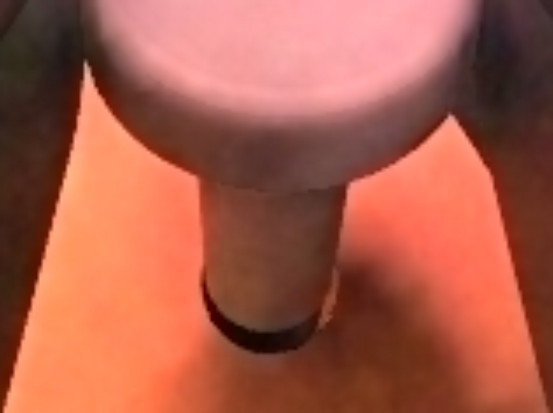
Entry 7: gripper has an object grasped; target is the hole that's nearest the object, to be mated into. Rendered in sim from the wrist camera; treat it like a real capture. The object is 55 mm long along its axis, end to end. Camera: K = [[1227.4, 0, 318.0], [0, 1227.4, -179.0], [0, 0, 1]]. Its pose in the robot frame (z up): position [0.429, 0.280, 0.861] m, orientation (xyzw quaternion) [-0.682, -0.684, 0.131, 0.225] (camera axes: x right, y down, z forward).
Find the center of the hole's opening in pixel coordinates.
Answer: (270, 279)
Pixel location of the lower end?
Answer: (268, 270)
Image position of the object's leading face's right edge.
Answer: (332, 269)
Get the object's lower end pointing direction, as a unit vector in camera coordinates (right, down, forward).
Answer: [-0.05, 0.73, 0.69]
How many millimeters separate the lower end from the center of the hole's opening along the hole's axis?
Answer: Hard to tell from nearly end-on: probably 0 to 14 mm. A look from the side would settle it.
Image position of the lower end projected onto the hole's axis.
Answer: (276, 269)
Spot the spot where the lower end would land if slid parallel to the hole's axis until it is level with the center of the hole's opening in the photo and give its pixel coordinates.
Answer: (263, 280)
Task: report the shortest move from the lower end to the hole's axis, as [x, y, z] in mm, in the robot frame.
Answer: [-0.1, 0.8, 0.0]
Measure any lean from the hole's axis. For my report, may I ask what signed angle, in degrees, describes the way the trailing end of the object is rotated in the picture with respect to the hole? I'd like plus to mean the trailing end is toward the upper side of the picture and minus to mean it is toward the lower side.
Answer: +17°
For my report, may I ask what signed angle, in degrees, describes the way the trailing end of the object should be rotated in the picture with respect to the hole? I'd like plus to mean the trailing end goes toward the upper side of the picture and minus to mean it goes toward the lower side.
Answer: -17°
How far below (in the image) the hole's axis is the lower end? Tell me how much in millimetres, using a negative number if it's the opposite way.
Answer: 0
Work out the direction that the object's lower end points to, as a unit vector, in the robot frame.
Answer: [0.30, 0.06, -0.95]
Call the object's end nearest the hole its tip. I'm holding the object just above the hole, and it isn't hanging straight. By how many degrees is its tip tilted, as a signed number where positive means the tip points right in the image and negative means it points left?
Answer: 4°
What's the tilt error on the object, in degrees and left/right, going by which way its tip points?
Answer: 4° right
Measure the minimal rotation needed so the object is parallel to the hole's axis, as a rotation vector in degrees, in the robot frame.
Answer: [-4, 17, 0]
